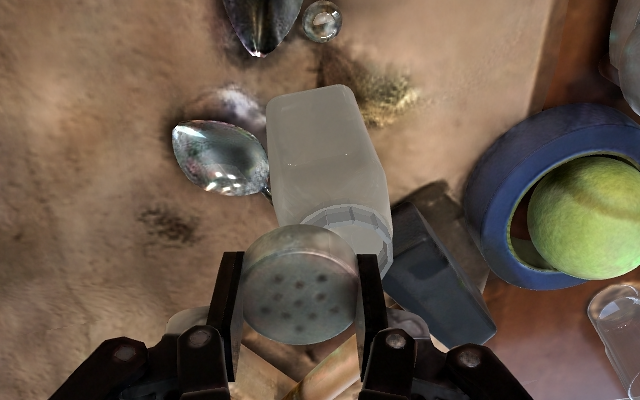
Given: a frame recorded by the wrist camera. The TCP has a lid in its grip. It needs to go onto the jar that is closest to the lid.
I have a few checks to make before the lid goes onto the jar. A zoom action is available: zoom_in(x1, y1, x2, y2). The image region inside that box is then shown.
zoom_in(140, 80, 460, 400)
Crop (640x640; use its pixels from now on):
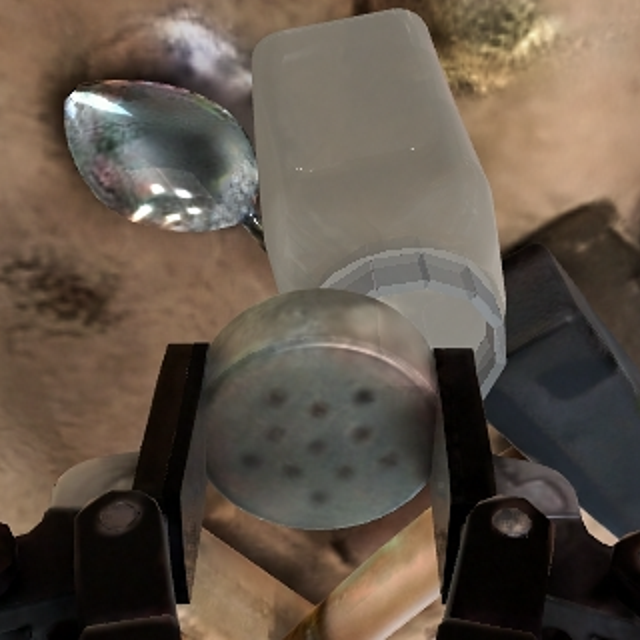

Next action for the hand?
Tilt the lid's tail end 5 degrees right and 5 degrees away from the camera, pivoting on its leading end. Shift the lid 1.65 cm right and 0.34 cm away from the camera. Then slide it straight on.
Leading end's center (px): [319, 383]
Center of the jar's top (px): [410, 360]
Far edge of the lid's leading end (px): [337, 473]
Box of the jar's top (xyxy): [312, 281, 507, 431]
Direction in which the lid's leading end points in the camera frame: [-0.02, -0.50, 0.87]
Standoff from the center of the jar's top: 0.52 cm
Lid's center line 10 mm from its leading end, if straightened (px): [324, 423]
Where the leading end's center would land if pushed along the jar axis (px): [316, 363]
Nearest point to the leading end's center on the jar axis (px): [415, 379]
